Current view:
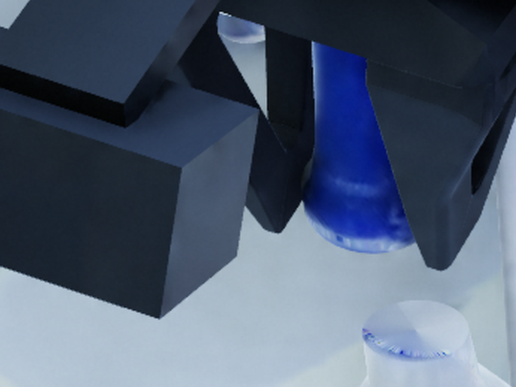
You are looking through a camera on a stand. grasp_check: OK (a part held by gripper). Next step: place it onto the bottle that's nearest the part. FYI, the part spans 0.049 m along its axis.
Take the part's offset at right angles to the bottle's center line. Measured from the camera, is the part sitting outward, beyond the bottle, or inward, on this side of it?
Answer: Outward
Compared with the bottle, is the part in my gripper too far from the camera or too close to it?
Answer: It's too far from the camera.
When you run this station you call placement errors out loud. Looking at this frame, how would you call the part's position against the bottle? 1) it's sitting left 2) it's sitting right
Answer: 1
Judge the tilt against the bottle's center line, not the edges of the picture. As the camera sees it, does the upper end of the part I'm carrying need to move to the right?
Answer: Yes
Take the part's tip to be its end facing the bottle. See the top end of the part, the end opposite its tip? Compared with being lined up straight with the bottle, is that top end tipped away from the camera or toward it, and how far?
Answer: Toward the camera, 11 degrees.
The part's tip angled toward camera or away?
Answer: away
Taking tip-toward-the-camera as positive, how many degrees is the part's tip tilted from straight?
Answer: -11 degrees
